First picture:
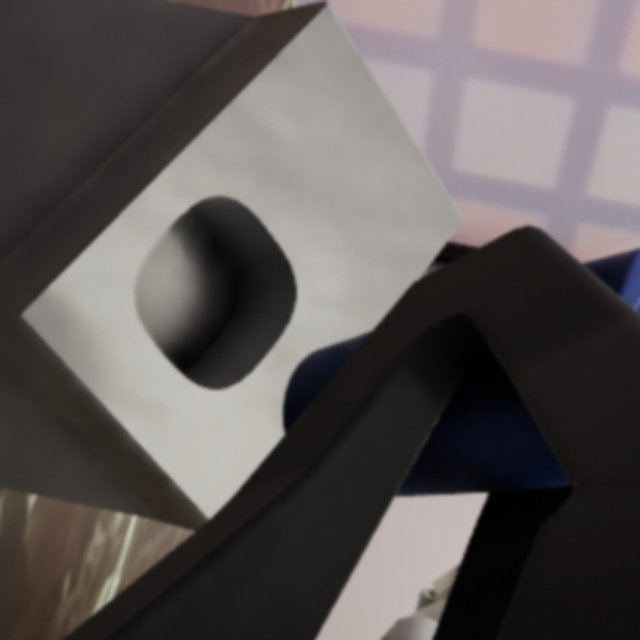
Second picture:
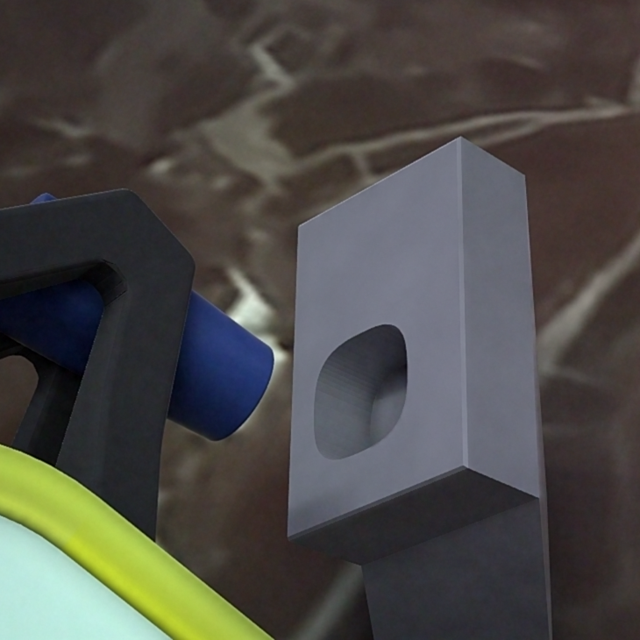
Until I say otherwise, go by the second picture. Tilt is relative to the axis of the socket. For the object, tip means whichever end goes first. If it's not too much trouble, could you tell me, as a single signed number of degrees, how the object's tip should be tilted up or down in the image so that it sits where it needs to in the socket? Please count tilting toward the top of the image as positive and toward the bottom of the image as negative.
+8°
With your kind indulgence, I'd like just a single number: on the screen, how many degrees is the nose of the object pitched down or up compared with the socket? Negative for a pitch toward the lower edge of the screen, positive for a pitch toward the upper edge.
-8°
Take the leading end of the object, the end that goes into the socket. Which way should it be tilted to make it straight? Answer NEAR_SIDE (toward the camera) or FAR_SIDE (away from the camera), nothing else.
FAR_SIDE
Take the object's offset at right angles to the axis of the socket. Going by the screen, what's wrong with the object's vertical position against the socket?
It's low
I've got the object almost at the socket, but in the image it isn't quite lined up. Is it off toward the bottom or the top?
bottom
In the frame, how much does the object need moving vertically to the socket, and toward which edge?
7.3 mm, toward the top edge
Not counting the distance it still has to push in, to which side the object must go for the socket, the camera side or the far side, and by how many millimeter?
To the far side, 11.8 mm.
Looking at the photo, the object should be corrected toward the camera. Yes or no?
No
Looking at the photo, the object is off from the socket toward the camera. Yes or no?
Yes
